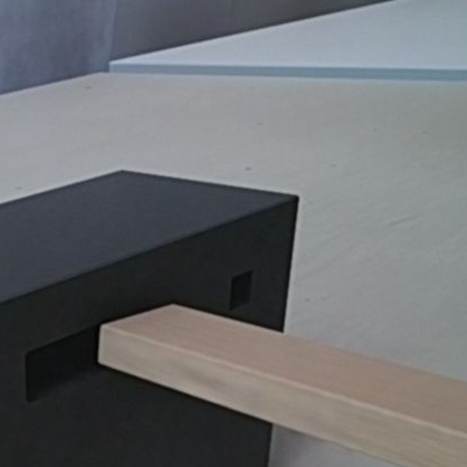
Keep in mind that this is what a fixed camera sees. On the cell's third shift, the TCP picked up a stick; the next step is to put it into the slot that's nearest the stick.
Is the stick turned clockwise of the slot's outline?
Yes.

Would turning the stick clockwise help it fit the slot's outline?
No.

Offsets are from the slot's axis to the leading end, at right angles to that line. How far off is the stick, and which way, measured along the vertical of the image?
7 mm toward the top

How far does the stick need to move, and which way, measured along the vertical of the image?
7 mm toward the bottom

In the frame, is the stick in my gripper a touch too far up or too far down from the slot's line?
up

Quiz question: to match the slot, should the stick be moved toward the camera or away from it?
Toward it
